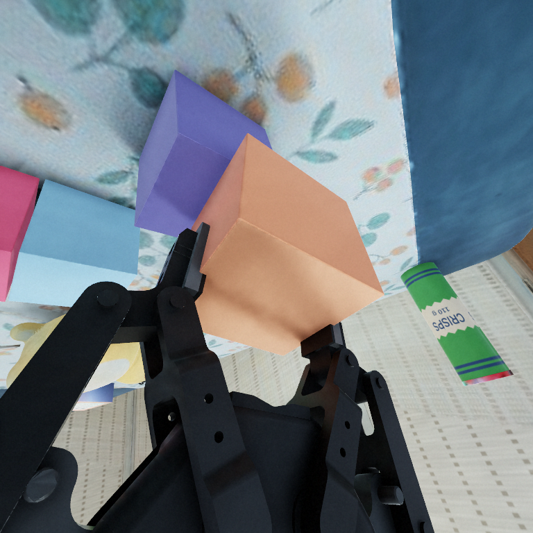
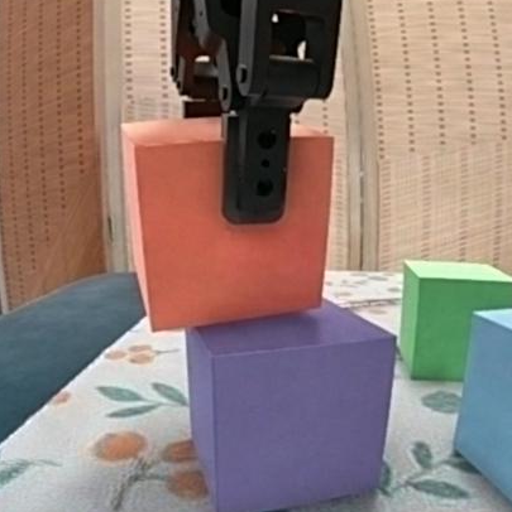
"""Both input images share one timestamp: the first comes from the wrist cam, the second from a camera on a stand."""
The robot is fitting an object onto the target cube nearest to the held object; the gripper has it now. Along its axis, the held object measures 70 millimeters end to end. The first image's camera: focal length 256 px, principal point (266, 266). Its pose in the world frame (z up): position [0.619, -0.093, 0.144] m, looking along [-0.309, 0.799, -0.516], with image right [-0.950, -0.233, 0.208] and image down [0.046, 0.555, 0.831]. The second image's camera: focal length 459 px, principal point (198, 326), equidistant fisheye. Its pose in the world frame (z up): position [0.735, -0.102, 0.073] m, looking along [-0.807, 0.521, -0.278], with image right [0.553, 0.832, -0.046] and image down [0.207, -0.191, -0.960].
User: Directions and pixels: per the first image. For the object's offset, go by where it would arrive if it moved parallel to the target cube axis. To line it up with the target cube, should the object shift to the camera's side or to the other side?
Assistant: the camera's side
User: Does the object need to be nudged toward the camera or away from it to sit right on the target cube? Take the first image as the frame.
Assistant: Toward it
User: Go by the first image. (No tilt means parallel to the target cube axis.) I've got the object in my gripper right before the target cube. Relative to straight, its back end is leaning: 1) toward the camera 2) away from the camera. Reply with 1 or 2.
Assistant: 1
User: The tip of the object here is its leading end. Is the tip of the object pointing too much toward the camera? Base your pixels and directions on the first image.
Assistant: No
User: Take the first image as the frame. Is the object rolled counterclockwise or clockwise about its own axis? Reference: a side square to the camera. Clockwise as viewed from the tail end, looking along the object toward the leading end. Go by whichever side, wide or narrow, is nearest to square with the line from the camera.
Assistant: Clockwise
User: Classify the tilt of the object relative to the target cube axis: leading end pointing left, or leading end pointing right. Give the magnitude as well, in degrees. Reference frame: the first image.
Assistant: 10 degrees right
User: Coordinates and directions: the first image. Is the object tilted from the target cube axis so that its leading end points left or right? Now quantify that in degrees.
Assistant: 10 degrees right
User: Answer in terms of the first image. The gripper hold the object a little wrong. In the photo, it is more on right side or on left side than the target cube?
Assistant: Right side
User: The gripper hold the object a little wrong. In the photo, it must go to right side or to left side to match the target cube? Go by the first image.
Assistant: Left side
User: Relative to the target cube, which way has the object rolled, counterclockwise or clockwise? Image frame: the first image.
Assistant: Counterclockwise
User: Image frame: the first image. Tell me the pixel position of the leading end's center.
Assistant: (266, 214)
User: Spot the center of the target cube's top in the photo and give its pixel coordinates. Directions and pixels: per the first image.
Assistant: (210, 207)
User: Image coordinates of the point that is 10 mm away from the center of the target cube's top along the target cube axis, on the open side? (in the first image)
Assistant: (212, 219)
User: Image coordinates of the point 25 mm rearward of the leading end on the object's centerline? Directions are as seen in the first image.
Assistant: (266, 241)
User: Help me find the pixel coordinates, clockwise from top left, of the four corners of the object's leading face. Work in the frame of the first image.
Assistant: (247, 132), (346, 201), (278, 267), (191, 227)
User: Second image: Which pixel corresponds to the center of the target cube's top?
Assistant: (279, 319)
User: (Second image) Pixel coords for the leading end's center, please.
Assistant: (218, 281)
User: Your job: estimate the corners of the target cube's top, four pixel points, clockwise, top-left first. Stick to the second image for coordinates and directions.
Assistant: (182, 306), (323, 295), (399, 335), (210, 356)
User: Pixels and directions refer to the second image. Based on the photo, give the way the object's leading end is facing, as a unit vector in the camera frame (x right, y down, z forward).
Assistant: [0.04, 0.85, 0.53]
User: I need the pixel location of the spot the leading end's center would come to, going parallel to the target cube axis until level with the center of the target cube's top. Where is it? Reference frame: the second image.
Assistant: (219, 308)
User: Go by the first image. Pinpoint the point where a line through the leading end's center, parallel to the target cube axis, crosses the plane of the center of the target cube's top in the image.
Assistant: (262, 200)
